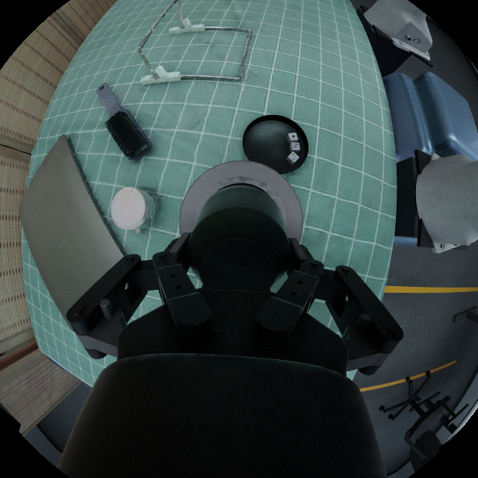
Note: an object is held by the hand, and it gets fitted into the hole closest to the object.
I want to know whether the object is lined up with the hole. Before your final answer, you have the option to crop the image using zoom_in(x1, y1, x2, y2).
zoom_in(130, 160, 300, 330)
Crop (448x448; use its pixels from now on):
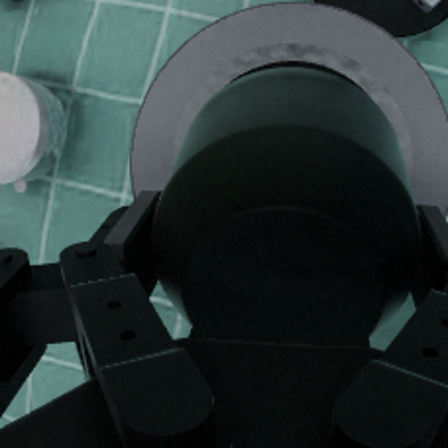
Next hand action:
Tilt the object's top 23.6° up in the image, pivoting on its bottom. Move the object 5.9 mm up in the image. Then guide it straight in.
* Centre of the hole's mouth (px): (292, 162)
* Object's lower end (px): (291, 178)
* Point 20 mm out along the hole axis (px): (291, 161)
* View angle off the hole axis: 1.6°
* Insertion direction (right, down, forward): [0.02, -0.06, 1.00]
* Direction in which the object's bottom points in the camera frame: [0.04, -0.45, 0.89]
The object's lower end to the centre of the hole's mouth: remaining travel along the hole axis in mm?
Hard to tell from nearly end-on: about 13 to 34 mm. A side view would settle it.
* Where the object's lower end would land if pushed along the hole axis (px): (291, 178)
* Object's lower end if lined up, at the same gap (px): (291, 161)
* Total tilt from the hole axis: 23.6°
